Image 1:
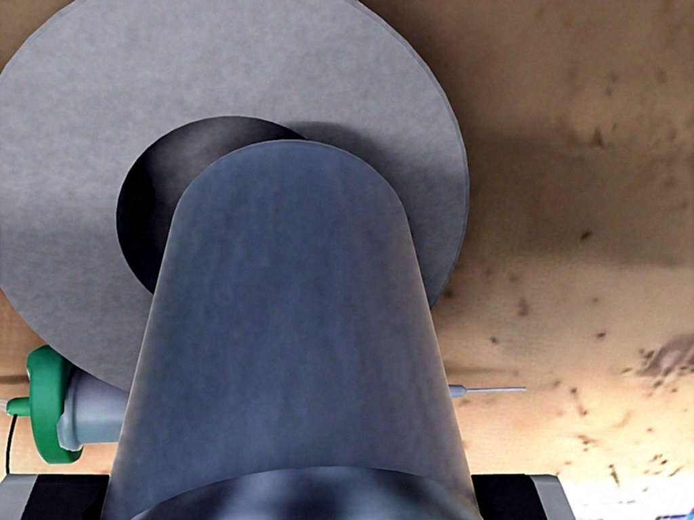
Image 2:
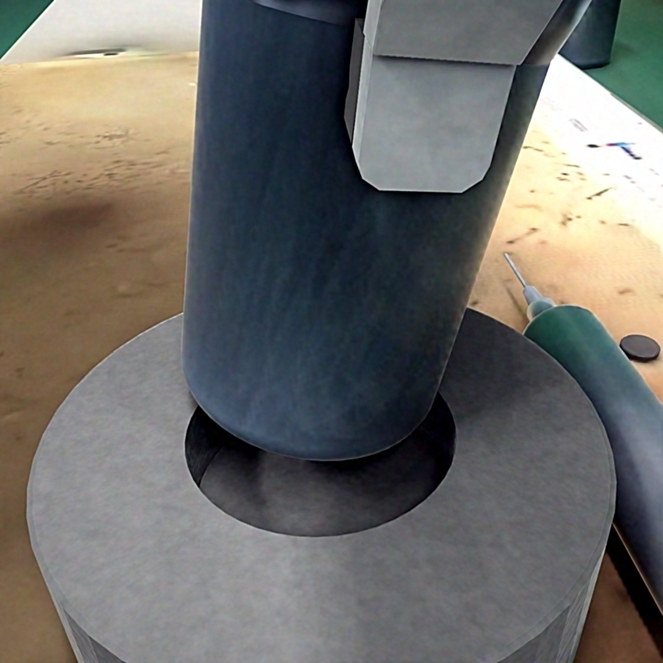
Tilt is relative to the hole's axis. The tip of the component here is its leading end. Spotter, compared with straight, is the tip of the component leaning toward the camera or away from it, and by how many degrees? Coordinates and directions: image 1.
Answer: Toward the camera, 11°

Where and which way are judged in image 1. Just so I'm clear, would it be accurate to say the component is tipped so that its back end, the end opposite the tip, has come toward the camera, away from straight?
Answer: No

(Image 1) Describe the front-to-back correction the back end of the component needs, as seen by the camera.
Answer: Leaning toward the camera

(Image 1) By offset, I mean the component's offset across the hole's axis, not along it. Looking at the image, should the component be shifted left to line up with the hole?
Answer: Yes

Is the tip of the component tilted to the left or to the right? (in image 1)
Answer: The tip is tilted to the right.
